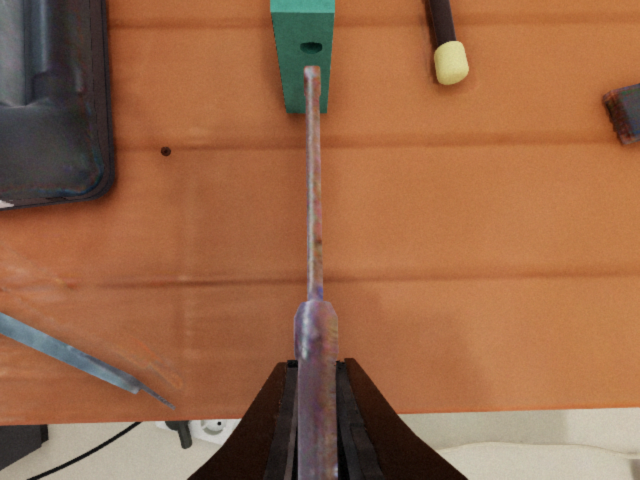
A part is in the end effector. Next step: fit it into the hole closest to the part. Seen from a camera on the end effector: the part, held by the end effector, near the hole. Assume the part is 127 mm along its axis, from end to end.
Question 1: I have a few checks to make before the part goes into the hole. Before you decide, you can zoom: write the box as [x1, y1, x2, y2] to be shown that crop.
[220, 0, 390, 170]
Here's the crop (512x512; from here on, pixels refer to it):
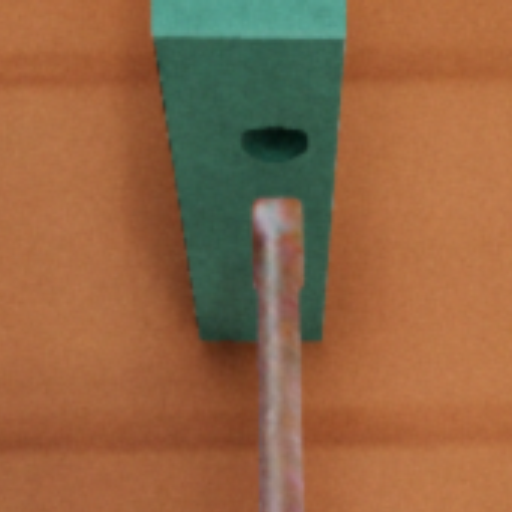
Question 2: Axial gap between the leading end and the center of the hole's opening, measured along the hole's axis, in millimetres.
7.6 mm
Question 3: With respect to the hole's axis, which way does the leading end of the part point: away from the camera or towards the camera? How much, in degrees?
7° away
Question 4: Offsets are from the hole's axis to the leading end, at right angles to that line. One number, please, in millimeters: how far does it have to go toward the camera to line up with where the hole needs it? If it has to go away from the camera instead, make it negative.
-1.5 mm
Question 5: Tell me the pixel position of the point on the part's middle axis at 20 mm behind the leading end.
(279, 374)
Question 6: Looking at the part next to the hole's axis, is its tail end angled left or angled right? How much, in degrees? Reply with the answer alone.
1° right
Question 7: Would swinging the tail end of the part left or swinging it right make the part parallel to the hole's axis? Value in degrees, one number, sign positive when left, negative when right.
1
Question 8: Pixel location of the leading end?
(277, 203)
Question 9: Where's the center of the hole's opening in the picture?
(274, 145)
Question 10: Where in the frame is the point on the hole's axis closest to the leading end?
(275, 212)
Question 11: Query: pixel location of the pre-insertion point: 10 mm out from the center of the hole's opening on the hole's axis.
(275, 233)
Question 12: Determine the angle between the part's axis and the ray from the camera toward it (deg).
51
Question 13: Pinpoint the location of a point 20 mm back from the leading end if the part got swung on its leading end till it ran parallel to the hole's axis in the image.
(277, 386)
